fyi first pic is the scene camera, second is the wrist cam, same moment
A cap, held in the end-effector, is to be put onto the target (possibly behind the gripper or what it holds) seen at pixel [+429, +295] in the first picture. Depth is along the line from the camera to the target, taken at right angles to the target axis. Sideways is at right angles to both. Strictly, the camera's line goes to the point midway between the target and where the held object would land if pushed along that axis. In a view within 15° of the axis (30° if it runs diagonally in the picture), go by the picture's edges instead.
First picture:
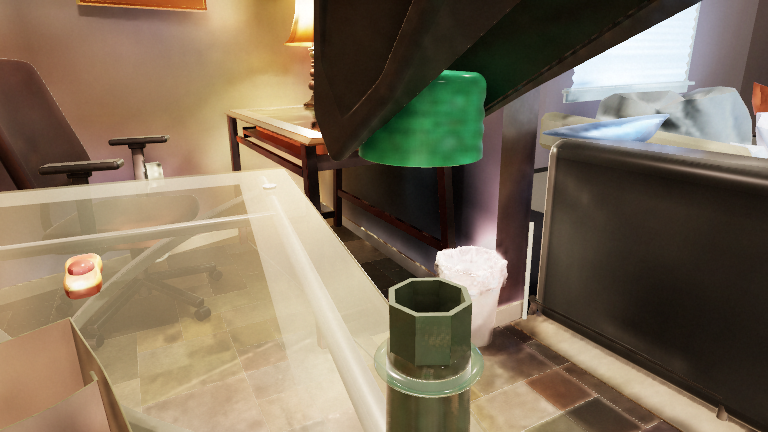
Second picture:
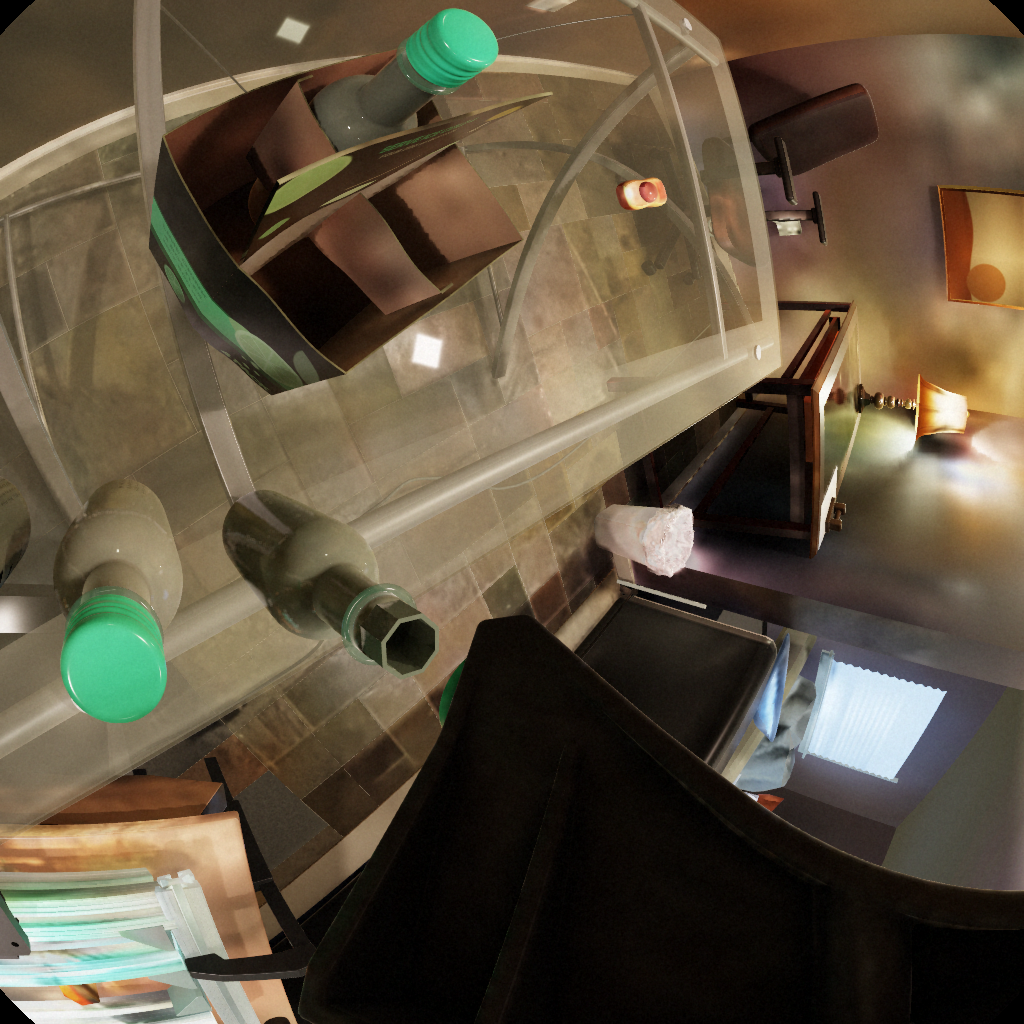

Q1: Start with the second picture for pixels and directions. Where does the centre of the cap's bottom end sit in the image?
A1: (484, 693)

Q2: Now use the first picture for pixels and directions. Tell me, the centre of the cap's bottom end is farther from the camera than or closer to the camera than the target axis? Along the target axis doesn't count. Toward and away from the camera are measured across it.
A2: Closer

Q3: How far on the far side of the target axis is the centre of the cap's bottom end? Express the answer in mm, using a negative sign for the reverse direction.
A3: -2.2

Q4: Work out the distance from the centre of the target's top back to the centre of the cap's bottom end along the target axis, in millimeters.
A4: 33.6 mm

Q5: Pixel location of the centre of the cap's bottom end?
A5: (419, 155)

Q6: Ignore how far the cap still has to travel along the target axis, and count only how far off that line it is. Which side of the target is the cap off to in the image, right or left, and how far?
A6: Left, 2.3 mm

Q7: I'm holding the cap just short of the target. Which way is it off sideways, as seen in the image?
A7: Left.

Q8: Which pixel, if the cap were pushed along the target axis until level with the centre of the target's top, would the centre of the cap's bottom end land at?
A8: (419, 299)

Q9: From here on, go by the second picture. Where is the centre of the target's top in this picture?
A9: (411, 646)

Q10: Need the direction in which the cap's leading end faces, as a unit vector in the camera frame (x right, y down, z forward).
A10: [-0.69, -0.19, 0.70]

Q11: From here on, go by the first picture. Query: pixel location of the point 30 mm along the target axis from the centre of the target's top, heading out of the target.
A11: (430, 169)

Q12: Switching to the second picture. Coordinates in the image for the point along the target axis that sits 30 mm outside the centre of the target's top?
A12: (480, 693)

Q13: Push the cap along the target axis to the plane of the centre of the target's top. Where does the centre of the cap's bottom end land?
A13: (405, 640)

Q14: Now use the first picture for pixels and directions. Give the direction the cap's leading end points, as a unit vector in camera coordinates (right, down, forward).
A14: [-0.01, 0.95, 0.30]

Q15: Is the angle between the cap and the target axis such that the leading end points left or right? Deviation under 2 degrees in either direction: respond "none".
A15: none

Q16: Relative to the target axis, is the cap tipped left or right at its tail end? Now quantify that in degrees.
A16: Right, 1 degree

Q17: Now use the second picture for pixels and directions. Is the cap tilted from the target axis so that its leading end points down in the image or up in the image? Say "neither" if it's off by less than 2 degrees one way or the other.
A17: neither

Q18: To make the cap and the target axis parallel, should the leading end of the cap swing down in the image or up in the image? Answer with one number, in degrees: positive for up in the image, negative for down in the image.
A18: -1
